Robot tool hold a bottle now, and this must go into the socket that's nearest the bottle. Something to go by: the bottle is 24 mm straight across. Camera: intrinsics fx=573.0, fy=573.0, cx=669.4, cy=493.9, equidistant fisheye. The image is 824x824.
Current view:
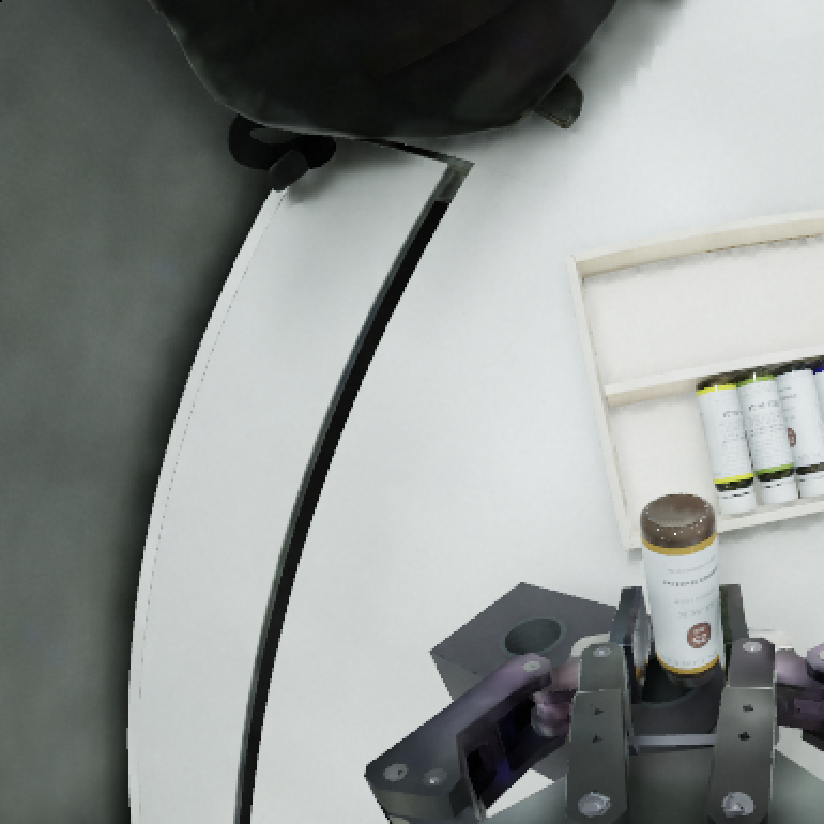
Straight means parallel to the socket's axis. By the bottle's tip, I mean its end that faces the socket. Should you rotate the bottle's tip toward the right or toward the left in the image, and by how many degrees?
Toward the right, 4°
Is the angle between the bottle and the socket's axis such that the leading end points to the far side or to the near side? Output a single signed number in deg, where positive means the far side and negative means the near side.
8
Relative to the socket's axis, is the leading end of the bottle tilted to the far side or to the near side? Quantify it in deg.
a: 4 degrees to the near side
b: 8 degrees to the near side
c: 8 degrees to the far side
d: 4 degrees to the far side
c
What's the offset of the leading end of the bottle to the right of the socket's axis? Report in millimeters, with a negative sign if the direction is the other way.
10.8
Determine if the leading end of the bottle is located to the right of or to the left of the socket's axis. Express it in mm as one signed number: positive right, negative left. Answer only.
10.8
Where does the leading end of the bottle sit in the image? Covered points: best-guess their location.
(690, 669)
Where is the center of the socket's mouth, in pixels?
(663, 678)
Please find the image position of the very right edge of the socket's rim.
(698, 671)
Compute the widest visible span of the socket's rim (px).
71
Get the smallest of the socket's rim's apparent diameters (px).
46
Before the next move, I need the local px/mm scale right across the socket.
2.6
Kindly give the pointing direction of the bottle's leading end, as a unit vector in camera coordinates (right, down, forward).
[0.08, 0.85, 0.51]
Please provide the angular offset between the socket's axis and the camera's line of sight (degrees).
49
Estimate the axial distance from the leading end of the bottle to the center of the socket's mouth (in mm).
2.2
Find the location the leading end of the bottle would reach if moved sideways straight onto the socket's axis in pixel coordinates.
(662, 674)
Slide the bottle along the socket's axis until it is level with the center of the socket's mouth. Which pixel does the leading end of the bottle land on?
(691, 673)
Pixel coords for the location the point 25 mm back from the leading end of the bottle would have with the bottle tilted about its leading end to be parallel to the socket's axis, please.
(680, 617)
